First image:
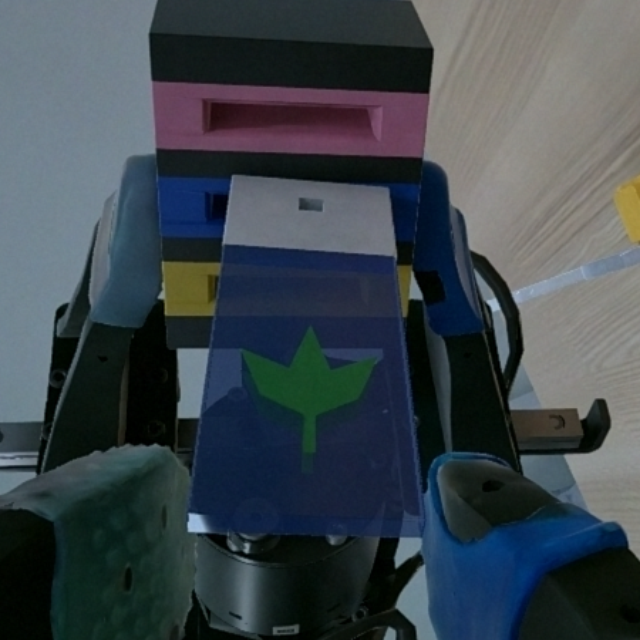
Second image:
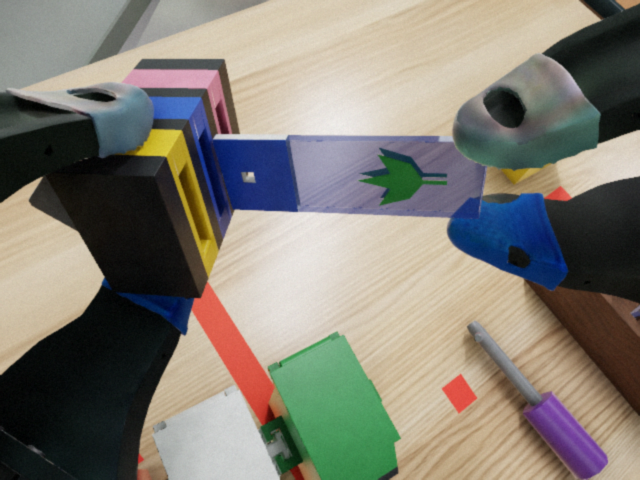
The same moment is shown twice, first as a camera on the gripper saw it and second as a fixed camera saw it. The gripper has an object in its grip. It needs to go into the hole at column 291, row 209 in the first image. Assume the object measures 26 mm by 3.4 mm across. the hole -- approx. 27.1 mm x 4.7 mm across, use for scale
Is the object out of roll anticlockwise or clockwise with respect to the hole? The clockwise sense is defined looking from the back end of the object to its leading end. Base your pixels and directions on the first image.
Clockwise
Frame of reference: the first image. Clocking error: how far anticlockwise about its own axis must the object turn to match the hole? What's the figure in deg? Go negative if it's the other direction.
2
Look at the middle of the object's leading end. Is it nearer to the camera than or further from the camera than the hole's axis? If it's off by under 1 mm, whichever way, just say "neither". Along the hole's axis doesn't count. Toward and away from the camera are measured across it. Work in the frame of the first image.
Nearer
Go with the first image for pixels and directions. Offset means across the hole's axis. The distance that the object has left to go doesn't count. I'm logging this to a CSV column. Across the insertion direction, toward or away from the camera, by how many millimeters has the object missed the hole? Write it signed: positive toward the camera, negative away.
4.3
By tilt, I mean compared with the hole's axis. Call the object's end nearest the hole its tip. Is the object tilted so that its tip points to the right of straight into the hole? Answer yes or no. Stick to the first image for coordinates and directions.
yes
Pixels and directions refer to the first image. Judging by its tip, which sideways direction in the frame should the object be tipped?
Left
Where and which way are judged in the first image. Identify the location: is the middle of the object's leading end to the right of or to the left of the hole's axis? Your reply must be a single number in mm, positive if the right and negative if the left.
3.6
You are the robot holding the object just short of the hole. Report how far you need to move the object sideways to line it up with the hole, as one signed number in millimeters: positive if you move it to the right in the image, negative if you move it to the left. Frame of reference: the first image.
-3.6 mm
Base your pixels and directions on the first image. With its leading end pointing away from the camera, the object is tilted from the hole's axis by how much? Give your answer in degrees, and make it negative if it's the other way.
-3
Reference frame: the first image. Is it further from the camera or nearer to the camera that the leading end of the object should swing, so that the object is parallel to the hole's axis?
Further
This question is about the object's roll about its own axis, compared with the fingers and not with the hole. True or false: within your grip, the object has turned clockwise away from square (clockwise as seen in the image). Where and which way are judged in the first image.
True
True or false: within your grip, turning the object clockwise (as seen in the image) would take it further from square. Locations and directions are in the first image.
True
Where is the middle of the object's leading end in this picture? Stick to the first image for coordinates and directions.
(311, 189)
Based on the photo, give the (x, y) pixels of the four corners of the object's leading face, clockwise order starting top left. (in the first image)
(232, 173), (389, 186), (386, 204), (232, 191)
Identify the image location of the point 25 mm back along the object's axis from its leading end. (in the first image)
(310, 270)
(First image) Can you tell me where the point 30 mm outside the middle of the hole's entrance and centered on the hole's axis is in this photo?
(297, 302)
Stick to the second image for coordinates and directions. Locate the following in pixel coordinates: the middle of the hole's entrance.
(213, 175)
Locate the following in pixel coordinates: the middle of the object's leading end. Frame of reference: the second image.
(224, 173)
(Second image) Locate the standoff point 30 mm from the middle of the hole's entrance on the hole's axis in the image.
(313, 178)
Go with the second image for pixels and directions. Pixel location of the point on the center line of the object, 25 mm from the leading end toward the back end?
(303, 175)
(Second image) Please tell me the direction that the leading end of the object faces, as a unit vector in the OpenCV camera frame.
[-0.98, -0.05, 0.21]
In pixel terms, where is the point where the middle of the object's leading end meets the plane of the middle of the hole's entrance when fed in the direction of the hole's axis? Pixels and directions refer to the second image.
(219, 173)
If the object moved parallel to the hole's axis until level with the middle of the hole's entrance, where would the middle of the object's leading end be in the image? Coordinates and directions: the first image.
(310, 185)
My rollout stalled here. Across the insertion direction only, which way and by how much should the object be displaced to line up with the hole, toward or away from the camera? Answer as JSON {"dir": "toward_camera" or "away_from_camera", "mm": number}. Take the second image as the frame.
{"dir": "toward_camera", "mm": 5.6}
